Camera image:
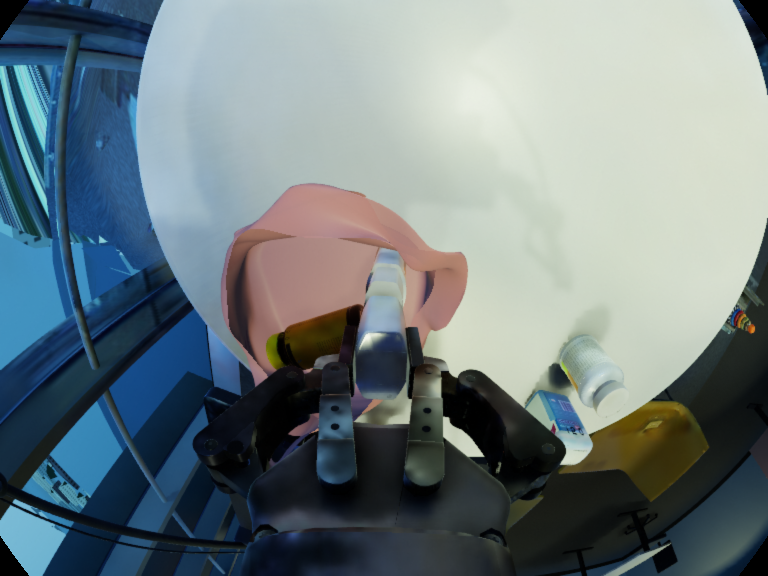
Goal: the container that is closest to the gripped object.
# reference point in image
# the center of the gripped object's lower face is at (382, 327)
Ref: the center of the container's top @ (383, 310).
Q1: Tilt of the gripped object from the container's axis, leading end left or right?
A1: Left
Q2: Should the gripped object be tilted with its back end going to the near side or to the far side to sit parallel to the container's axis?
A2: Far side
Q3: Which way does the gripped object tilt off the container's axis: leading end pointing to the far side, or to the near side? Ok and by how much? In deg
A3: Far side, 2°
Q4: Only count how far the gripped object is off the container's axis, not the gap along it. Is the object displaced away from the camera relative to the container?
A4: Yes
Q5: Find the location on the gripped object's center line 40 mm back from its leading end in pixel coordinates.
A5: (381, 363)
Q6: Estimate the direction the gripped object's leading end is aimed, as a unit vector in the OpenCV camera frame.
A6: [0.01, -0.37, 0.93]
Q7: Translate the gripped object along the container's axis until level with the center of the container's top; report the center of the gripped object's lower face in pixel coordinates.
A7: (382, 324)
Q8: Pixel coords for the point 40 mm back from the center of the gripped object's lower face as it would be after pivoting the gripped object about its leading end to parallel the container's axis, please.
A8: (376, 364)
